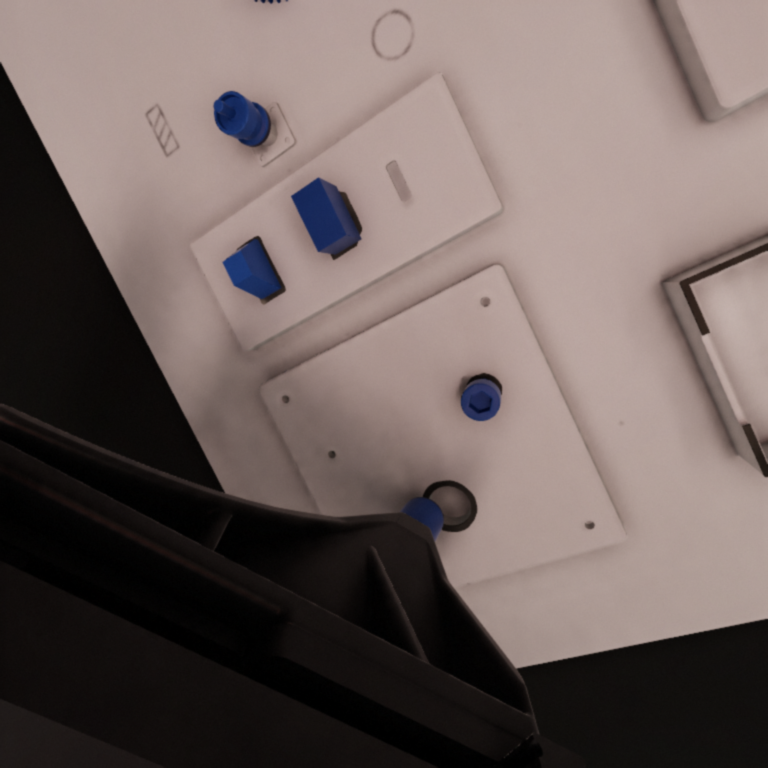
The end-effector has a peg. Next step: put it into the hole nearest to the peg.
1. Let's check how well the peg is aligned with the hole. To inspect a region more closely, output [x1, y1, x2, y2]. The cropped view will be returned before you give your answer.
[360, 450, 490, 580]
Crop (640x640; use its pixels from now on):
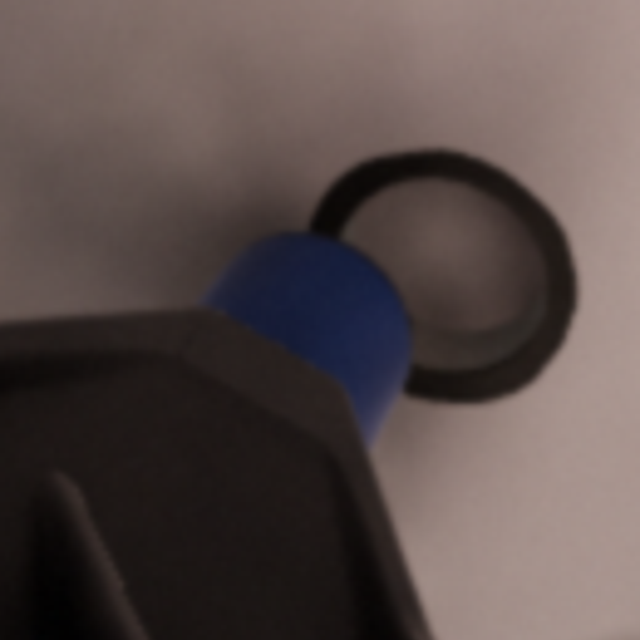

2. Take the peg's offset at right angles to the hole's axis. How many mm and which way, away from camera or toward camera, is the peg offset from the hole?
2.7 mm away from the camera.

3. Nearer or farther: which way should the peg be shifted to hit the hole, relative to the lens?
Nearer
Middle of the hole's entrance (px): (440, 278)
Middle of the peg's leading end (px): (310, 330)
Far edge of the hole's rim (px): (405, 367)
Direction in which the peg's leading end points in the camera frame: [0.33, -0.12, 0.94]
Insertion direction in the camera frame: [0.28, -0.20, 0.94]
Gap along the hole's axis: 11.0 mm
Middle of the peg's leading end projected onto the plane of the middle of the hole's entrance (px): (338, 267)
